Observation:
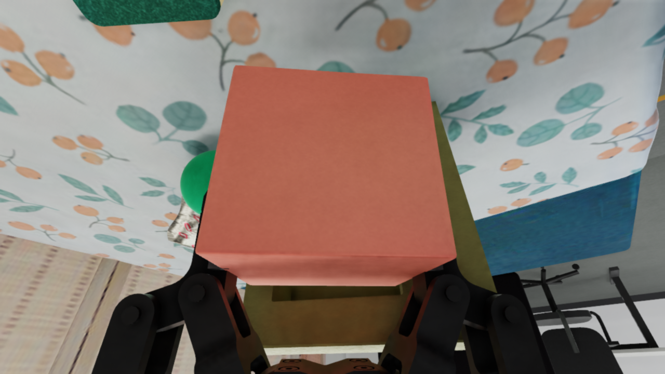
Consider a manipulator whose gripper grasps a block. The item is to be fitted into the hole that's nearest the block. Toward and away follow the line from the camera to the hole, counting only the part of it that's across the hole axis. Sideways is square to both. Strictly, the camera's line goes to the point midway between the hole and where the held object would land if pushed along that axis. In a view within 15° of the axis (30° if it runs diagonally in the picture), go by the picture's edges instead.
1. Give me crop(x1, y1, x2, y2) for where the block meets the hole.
crop(140, 20, 490, 370)
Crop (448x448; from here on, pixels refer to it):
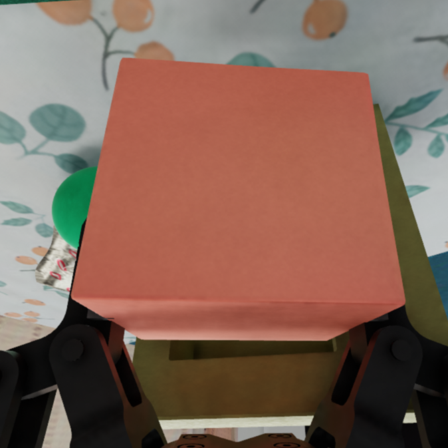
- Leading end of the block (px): (236, 254)
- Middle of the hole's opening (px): (248, 280)
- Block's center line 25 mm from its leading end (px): (240, 231)
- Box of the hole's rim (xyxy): [168, 212, 337, 360]
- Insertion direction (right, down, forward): [0.19, 0.55, 0.81]
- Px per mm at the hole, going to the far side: 1.9
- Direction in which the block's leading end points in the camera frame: [-0.08, 0.43, 0.90]
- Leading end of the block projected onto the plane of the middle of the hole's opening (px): (248, 280)
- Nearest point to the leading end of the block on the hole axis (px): (237, 254)
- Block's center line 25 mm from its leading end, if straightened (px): (222, 222)
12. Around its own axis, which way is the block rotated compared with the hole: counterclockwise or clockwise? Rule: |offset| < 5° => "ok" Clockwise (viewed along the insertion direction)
ok
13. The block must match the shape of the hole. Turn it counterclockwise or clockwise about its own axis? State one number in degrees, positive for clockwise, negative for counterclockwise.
-0.9
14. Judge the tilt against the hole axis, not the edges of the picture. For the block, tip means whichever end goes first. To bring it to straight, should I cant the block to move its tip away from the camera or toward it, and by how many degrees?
Tip toward the camera, 13.9°
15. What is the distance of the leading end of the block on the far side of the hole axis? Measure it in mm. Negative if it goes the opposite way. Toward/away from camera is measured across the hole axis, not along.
0.2
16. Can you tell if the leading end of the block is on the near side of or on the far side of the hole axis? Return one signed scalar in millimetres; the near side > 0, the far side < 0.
-0.2
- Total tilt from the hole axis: 17.4°
